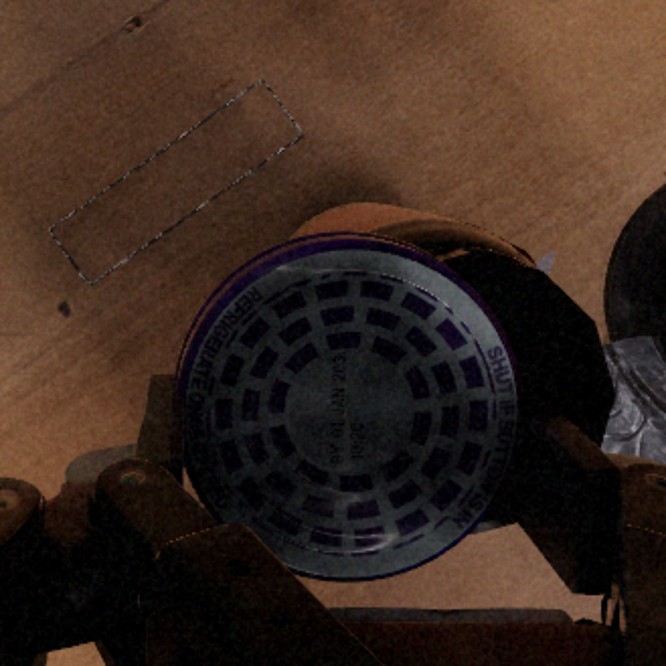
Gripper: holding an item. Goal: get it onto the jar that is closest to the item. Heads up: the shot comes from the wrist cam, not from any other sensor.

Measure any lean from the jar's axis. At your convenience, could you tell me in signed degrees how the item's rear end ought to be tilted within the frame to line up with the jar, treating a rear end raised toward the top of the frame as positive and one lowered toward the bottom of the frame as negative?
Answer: +3°
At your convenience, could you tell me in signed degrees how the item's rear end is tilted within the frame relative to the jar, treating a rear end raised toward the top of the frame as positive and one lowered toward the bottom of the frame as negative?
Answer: -3°
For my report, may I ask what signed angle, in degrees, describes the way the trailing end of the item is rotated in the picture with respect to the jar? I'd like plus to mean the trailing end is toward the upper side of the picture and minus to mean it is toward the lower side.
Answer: -3°
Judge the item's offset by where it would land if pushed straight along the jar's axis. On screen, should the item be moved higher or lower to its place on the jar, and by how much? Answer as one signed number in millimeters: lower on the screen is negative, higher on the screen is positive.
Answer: -2.7 mm
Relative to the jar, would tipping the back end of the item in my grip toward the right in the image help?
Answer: No
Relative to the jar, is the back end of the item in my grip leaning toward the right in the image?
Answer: Yes
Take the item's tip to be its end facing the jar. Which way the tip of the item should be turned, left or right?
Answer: It should be turned to the right.
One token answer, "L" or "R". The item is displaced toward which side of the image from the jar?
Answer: L
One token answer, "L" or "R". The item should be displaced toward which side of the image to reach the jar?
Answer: R
